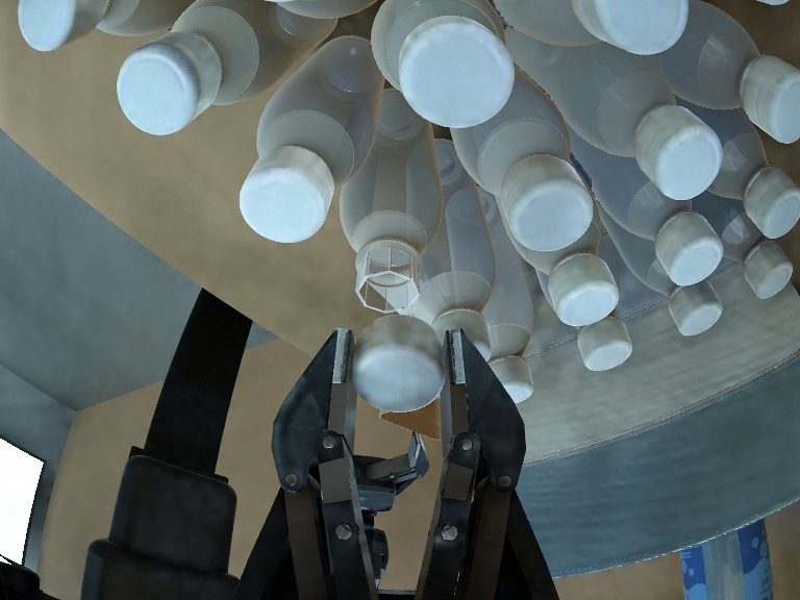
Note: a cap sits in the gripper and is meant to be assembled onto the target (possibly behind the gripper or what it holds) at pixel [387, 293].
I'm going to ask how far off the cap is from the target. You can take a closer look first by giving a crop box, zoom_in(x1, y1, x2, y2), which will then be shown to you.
zoom_in(320, 220, 520, 420)
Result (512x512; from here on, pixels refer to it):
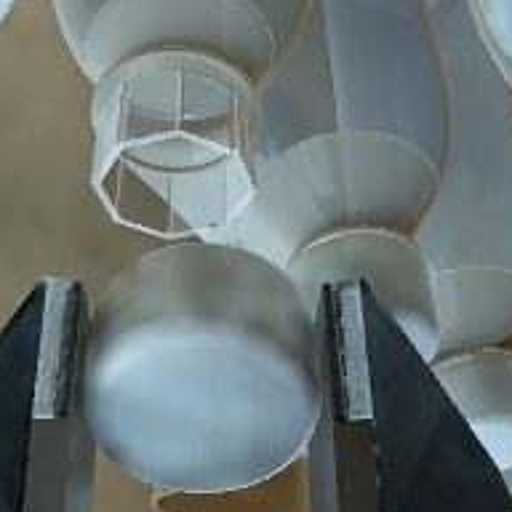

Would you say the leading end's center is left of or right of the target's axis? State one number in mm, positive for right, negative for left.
5

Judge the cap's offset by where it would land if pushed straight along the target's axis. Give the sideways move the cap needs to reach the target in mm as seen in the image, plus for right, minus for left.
-5 mm

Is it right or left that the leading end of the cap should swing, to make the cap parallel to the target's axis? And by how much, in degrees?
0 deg

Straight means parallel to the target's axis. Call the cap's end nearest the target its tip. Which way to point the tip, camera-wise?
Toward the camera.

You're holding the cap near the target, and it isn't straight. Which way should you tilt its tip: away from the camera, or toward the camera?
toward

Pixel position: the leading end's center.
(202, 334)

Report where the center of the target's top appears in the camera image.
(173, 188)

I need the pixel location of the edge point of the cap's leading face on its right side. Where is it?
(313, 336)

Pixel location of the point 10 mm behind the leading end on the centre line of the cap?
(202, 378)

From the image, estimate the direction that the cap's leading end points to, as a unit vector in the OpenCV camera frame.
[0.01, -0.50, 0.87]

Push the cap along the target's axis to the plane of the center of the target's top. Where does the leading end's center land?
(205, 188)

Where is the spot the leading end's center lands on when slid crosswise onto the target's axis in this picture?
(167, 333)
